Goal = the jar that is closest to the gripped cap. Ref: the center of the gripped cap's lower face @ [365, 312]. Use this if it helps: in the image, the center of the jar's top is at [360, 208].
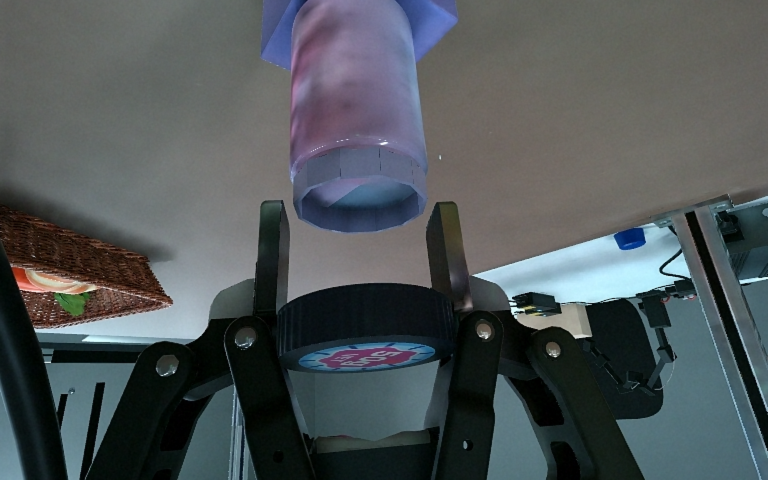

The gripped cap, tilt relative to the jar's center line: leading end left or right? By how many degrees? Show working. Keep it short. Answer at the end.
Leading end at [365, 312]
10 mm back along its center line: [367, 345]
If it were straight, that would be at [367, 346]
The difference has a component of 0.4 px right
At about 3.41 px/mm, that's 0.4 / 3.41 = 0.1 mm
Its tail end leans asin(0.1 / 10) = 1° that way, so its leading end points left
So: left, 1°
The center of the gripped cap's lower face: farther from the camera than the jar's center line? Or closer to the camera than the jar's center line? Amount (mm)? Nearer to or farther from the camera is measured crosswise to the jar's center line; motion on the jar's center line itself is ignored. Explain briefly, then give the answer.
Leading end at [365, 312], jar at [360, 208]
Gap along the axis ≈ 36.3 mm
Pushed straight on, it lands at [359, 205]
Its miss has a component of 3.7 px closer to the camera
Scale that way ≈ 1.29 px/mm
Offset = 3.7 / 1.29 = 2.9 mm
So: closer, 2.9 mm
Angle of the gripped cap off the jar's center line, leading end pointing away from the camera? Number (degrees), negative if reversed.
5
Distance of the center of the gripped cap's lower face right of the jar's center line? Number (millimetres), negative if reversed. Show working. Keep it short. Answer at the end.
Leading end at [365, 312], jar at [360, 208]
Gap along the axis ≈ 36.3 mm
Pushed straight on, it lands at [359, 205]
Its miss has a component of 0.9 px left
Scale that way ≈ 2.95 px/mm
Offset = 0.9 / 2.95 = 0.3 mm
So: -0.3
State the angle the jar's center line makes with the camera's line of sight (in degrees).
64°
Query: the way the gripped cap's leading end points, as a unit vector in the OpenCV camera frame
[-0.08, -0.89, 0.45]
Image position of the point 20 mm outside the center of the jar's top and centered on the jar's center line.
[363, 264]
